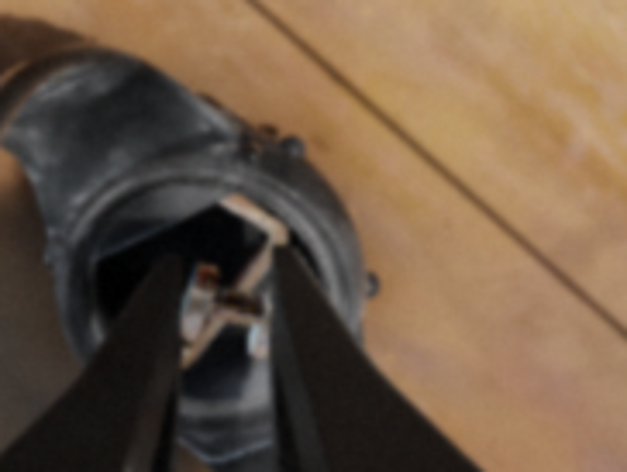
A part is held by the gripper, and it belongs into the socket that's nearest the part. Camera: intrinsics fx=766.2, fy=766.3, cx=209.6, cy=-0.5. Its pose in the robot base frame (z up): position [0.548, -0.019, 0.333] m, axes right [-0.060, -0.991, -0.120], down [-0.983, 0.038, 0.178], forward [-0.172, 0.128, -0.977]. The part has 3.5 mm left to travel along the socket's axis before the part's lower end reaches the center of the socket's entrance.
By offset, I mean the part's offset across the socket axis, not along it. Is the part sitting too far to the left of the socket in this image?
No

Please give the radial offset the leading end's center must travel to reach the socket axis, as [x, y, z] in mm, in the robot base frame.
[-2.5, 5.0, 0.0]

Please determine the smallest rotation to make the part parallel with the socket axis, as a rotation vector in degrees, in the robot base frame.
[-3, 22, 0]

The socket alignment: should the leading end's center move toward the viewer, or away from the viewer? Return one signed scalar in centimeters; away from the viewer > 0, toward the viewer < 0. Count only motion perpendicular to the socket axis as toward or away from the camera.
0.36

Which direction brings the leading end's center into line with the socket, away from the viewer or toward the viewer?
Away

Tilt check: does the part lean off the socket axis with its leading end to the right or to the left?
Left

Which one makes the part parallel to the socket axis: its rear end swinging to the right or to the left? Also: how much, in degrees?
Left, 8.0°

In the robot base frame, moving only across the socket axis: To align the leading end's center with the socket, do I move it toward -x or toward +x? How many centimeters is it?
-x, 0.25 cm

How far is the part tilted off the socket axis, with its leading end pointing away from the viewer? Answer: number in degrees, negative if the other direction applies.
-20.6

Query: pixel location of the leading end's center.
(233, 300)

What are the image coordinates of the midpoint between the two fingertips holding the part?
(225, 286)

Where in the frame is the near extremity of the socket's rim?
(223, 190)

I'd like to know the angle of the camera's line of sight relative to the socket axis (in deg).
32.7°

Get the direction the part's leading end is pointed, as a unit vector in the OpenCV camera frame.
[0.03, -0.53, 0.85]

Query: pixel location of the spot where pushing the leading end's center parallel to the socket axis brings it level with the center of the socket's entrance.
(235, 287)
